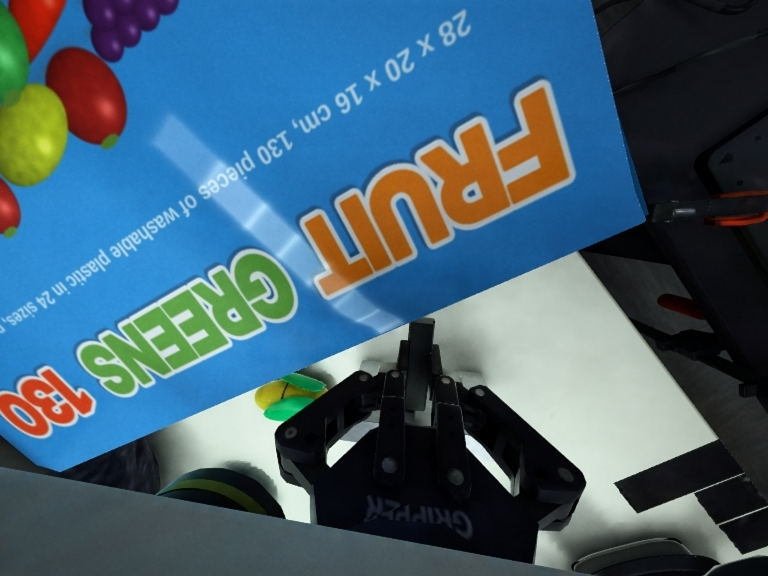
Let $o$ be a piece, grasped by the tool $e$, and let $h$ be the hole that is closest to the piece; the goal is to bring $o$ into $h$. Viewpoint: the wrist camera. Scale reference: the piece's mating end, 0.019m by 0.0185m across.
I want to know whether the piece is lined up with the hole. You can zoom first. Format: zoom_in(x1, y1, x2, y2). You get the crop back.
zoom_in(310, 280, 480, 450)
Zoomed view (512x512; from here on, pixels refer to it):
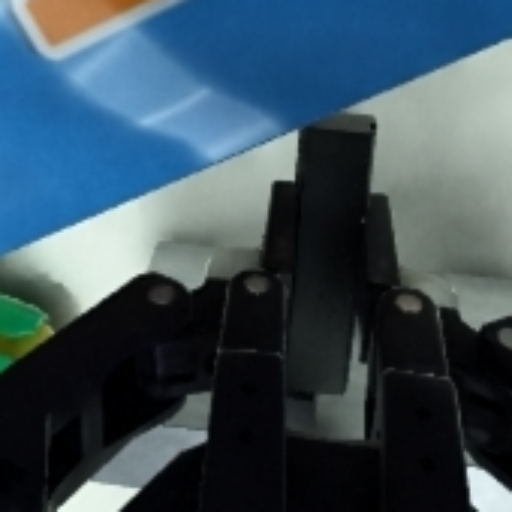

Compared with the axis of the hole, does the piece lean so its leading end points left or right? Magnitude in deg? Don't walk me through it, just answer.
0 degrees

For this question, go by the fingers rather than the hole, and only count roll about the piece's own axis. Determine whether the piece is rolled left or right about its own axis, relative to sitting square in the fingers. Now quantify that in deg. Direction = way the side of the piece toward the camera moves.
1 degree left

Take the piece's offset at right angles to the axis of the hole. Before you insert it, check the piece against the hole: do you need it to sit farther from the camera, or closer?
Farther

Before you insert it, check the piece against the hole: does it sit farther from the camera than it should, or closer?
Closer

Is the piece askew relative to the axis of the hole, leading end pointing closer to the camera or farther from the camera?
Closer

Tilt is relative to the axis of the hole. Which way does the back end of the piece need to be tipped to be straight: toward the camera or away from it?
The back end needs to be tipped toward the camera.
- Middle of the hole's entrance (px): (276, 391)
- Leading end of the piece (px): (311, 371)
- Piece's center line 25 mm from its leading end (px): (320, 283)
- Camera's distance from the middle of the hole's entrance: 22.8 cm
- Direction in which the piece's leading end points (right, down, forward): [-0.07, 0.98, 0.19]
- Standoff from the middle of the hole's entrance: 10 mm
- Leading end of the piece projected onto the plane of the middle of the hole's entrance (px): (308, 404)
